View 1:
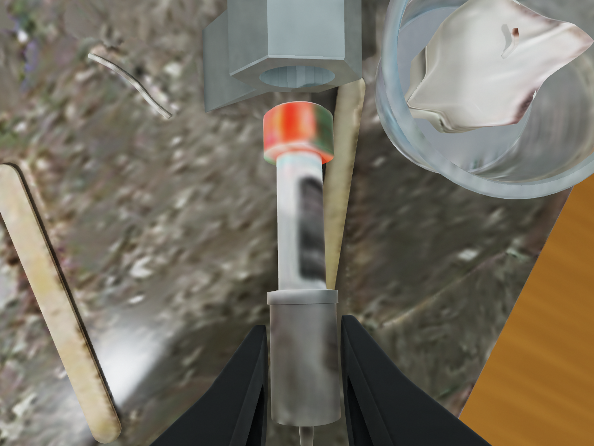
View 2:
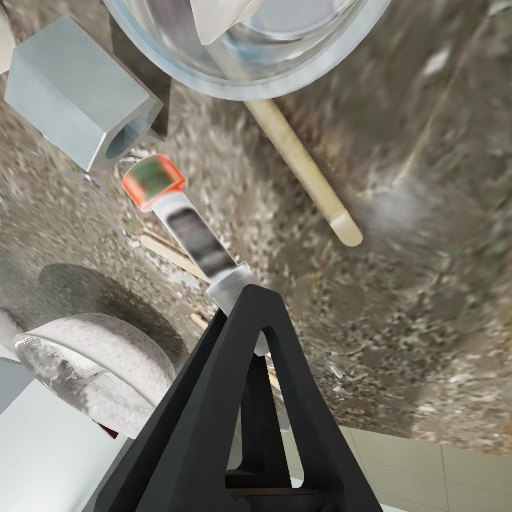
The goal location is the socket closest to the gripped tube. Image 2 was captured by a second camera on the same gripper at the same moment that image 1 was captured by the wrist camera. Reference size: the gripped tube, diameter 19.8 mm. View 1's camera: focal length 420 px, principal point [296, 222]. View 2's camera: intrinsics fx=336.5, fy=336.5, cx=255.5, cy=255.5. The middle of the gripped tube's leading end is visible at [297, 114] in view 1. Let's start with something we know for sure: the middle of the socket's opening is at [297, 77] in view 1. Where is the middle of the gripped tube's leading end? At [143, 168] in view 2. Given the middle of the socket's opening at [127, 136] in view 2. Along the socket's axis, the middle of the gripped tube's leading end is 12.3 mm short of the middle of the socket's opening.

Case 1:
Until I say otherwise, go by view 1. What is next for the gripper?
Tilt the gripped tube's tail end 14° to the far side, pivoting on its leading end. Move the gripped tube 6 mm to the far side. Then guide it straight in.
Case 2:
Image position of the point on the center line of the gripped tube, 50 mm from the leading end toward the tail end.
[302, 290]
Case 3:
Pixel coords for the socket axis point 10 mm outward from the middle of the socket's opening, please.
[297, 111]
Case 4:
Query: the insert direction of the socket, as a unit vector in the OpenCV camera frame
[-0.02, -1.00, -0.06]
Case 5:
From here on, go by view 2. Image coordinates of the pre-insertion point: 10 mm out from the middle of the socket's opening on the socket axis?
[148, 156]
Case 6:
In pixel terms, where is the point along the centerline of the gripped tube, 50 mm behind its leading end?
[225, 275]
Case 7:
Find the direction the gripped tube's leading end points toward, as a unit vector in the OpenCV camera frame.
[-0.60, -0.80, -0.06]
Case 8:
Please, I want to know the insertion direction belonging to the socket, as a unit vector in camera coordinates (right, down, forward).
[-0.71, -0.66, -0.22]
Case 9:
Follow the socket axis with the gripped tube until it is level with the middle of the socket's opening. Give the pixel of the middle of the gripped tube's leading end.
[116, 144]
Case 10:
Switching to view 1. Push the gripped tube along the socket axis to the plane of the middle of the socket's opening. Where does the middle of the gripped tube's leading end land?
[297, 71]
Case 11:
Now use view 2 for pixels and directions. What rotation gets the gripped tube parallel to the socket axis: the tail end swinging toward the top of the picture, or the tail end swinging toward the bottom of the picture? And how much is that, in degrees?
Up, 10°
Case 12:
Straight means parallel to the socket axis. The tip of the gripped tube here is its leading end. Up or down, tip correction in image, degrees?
Down 10°
